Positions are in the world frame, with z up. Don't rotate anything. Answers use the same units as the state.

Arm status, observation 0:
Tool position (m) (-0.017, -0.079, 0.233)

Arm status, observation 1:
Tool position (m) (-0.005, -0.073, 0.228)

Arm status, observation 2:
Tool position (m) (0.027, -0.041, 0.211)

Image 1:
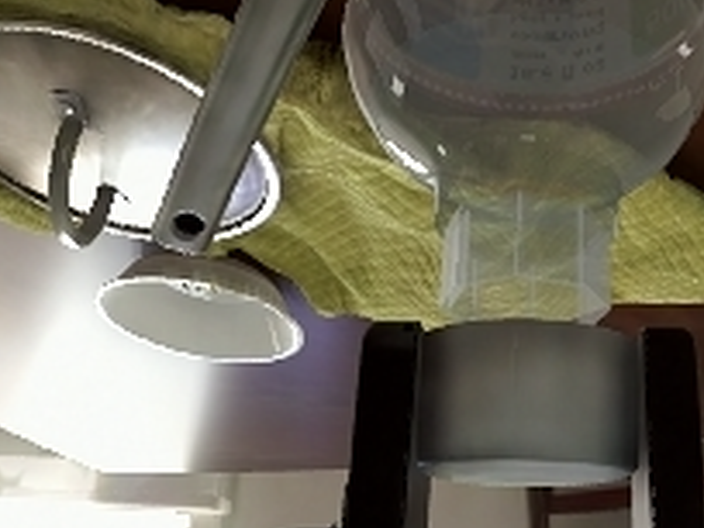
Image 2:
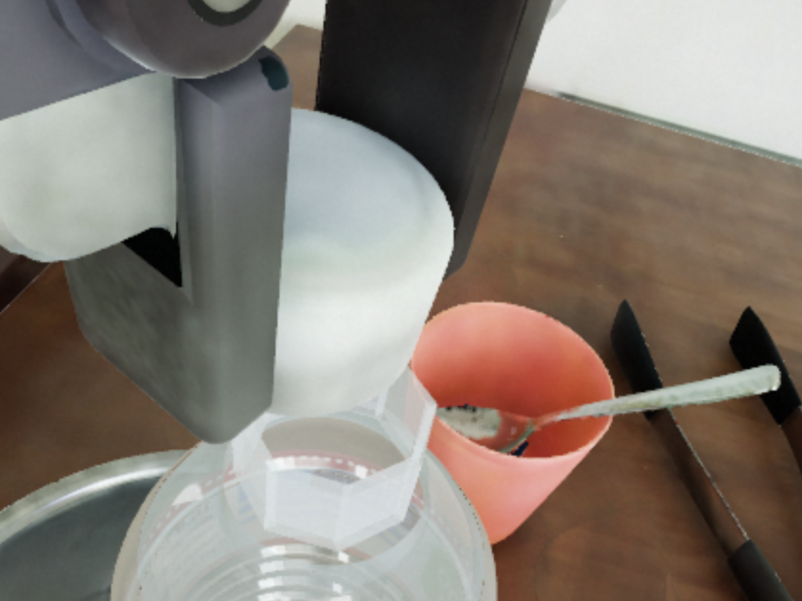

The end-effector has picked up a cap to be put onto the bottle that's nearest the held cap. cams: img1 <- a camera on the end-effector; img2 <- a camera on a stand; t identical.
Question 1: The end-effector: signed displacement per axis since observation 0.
(0.044, 0.038, -0.022)
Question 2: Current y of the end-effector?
-0.041 m
